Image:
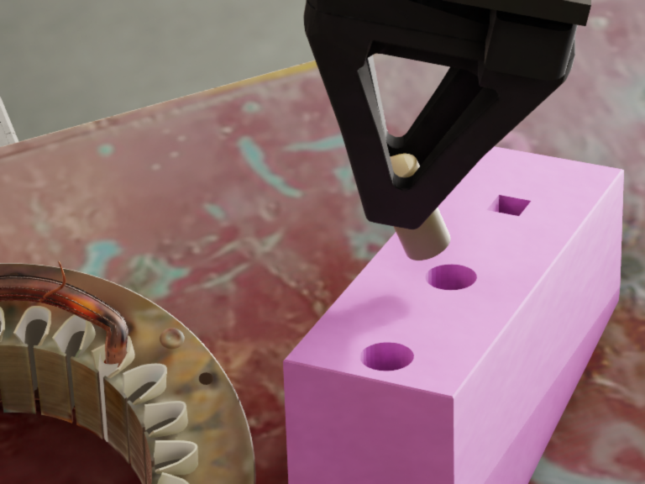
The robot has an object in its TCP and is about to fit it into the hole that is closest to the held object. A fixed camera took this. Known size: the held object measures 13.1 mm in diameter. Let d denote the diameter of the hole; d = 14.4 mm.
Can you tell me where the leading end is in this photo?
(428, 245)
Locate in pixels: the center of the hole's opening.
(451, 277)
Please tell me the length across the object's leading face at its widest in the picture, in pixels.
48 px
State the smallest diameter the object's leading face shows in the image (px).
26 px
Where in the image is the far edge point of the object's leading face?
(427, 232)
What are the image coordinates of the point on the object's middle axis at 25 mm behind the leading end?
(396, 174)
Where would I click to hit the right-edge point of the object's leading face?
(450, 239)
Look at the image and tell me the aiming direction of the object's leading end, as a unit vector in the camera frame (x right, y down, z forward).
[0.36, 0.77, 0.52]
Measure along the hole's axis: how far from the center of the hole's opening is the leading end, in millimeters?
13 mm
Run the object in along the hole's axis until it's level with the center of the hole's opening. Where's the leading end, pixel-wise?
(428, 287)
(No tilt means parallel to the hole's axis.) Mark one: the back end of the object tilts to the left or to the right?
left
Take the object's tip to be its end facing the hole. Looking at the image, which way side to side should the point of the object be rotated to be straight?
Left
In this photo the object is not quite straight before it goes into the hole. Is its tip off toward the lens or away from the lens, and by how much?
Away from the lens, 5°
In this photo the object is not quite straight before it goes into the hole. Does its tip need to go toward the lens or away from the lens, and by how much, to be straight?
Toward the lens, 5°
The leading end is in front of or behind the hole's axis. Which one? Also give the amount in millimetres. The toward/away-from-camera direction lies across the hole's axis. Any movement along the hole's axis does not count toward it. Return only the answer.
In front, 6 mm
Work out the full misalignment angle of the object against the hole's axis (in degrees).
20 degrees
